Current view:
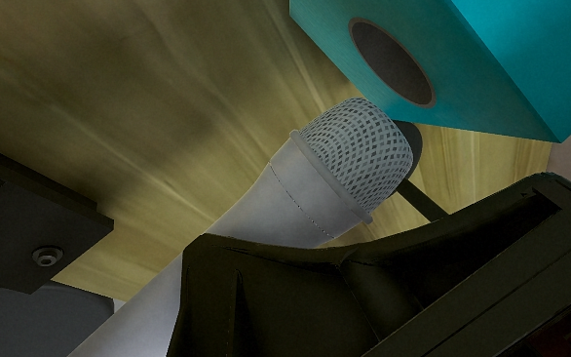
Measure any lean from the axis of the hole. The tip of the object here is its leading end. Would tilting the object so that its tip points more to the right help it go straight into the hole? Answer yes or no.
no

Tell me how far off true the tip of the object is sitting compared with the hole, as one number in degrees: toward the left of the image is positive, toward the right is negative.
-4°

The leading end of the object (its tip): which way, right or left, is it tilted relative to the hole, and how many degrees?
Right, 4°

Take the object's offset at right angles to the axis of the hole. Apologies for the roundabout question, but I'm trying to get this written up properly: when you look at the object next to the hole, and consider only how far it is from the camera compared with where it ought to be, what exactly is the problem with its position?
It's too close to the camera

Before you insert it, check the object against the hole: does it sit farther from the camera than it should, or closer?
Closer

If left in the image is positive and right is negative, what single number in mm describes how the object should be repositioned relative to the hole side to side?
+17.4 mm

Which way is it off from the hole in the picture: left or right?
Right

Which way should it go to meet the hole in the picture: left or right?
Left
